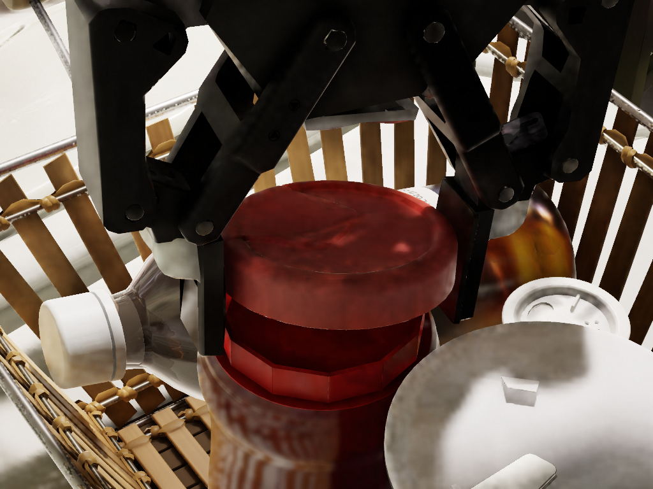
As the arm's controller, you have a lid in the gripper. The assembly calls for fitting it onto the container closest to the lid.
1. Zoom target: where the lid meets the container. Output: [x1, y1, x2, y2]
[120, 90, 490, 460]
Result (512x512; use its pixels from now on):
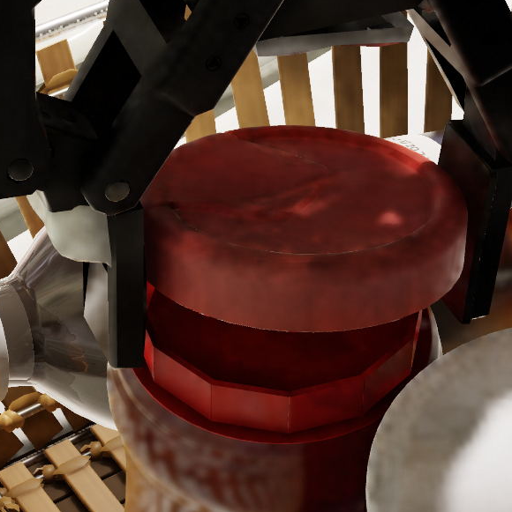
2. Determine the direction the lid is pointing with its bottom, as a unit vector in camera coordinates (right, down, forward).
[-0.03, 0.89, 0.45]
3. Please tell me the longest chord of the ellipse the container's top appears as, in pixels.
287 px
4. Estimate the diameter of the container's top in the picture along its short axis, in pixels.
200 px
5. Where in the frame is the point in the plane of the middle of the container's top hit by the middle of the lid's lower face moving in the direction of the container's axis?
[296, 290]
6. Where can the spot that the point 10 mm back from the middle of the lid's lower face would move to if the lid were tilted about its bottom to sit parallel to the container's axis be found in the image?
[299, 212]
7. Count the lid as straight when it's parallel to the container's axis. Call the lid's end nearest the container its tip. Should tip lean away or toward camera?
away
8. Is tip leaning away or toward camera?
toward
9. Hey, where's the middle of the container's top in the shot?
[278, 289]
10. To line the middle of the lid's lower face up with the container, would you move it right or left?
Left
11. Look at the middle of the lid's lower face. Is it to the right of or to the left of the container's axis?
Right
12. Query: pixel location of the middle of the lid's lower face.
[298, 250]
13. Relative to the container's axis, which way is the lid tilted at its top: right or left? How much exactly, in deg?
0°
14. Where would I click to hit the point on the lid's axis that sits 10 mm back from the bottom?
[300, 205]
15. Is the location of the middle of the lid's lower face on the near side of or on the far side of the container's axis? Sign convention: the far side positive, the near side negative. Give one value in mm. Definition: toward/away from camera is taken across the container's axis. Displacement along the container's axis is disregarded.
0
